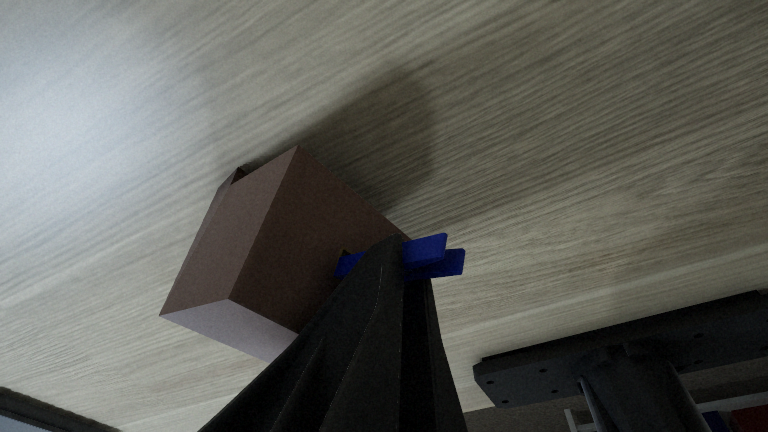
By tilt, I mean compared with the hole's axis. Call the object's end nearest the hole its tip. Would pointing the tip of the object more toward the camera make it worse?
No
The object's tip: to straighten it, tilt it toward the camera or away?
Toward, by 2°.
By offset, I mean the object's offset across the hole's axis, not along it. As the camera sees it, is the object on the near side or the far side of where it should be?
the near side
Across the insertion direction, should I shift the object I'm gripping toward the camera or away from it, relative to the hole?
I should shift it away from the camera.
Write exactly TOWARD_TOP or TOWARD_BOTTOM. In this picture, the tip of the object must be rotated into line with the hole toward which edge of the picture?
TOWARD_BOTTOM
